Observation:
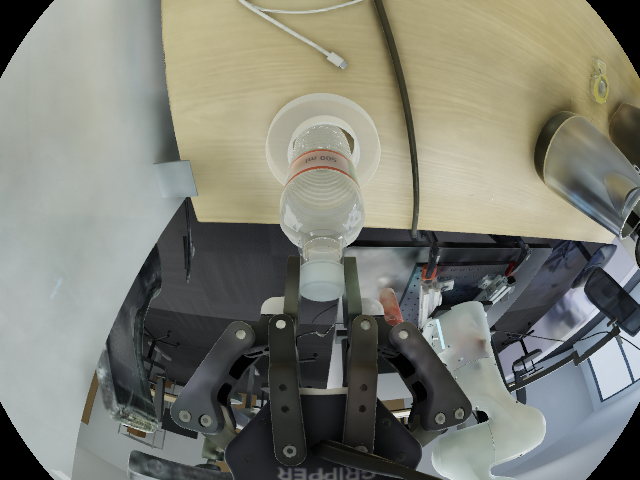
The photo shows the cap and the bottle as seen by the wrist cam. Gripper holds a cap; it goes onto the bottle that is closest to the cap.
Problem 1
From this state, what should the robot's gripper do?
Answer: Swing the cap's rear end 7 degrees closer to the camera, pivoting on its leading end. Shift the cap 3 mm closer to the camera. Then slide it straight on.
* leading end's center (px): [322, 273]
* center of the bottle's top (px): [322, 261]
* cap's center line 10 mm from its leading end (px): [322, 288]
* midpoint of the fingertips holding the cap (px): [322, 266]
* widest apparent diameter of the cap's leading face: 49 px
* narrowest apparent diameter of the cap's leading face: 27 px
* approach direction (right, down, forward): [0.00, -0.68, 0.74]
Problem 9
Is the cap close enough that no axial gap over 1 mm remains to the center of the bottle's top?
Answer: no
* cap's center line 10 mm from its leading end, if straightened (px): [322, 287]
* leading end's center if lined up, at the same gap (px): [322, 269]
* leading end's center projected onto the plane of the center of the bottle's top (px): [322, 265]
